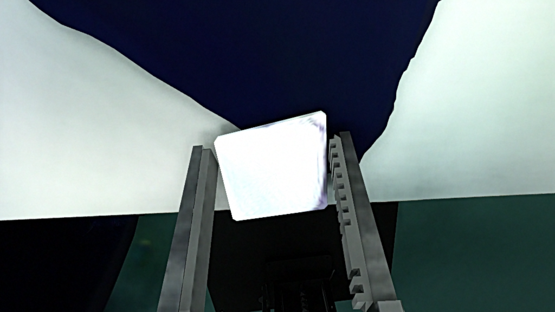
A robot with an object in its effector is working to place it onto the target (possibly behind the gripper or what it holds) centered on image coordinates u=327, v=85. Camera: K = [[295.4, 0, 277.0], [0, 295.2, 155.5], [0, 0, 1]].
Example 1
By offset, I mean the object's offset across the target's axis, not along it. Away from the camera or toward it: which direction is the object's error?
Away from the camera.
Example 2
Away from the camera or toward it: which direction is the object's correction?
Toward the camera.
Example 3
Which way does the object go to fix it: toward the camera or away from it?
Toward the camera, 24.1 mm.
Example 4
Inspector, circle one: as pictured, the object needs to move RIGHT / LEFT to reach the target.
Right
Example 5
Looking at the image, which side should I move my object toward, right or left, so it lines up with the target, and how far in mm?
Right, 28.0 mm
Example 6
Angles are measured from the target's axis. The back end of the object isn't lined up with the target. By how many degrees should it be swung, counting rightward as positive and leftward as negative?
+3°
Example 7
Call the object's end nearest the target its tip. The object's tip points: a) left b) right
b
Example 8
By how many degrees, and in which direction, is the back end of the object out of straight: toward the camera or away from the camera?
3°, toward the camera
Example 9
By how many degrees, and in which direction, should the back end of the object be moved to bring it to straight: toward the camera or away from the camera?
3°, away from the camera
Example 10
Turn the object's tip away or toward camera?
toward
